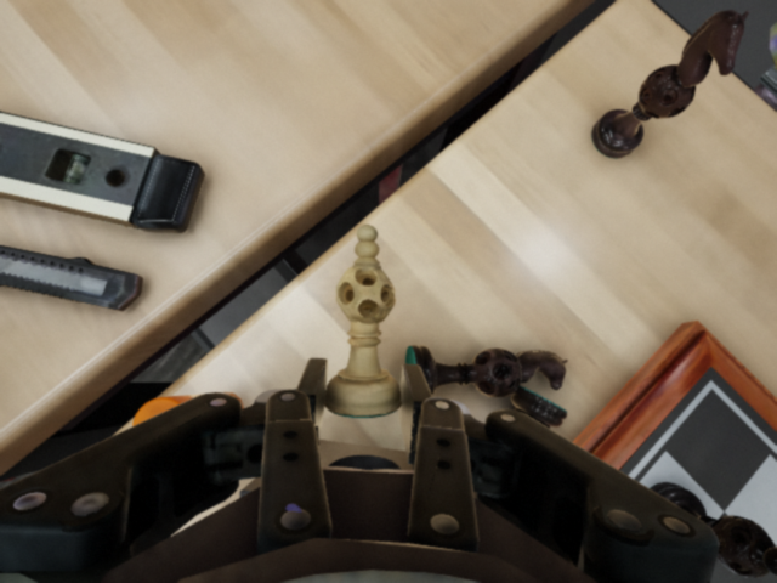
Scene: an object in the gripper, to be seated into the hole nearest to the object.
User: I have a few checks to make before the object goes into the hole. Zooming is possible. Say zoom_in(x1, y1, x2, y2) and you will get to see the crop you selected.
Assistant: zoom_in(100, 103, 580, 583)
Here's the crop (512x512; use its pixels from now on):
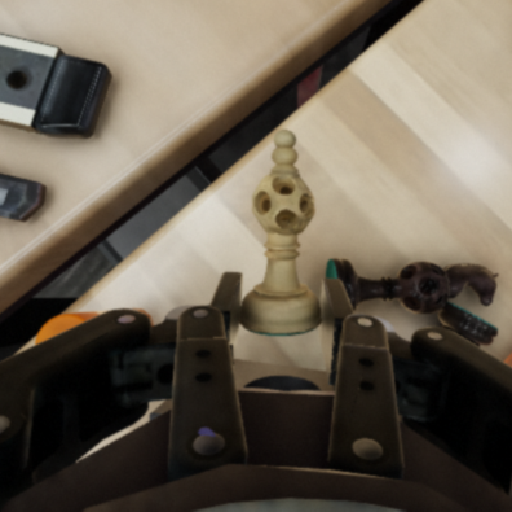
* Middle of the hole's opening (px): (280, 394)
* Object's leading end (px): (280, 322)
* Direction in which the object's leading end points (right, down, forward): [-0.02, 1.00, 0.09]
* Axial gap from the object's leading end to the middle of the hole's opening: 29 mm
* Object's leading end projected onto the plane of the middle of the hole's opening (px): (279, 400)

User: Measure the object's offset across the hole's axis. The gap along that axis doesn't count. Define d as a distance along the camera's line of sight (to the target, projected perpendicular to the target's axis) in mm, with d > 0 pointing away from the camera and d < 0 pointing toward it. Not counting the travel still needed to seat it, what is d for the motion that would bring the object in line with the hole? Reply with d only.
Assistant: 4

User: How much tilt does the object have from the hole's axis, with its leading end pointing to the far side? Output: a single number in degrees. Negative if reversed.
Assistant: 0.3

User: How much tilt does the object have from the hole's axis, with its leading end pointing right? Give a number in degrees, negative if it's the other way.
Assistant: 0.3
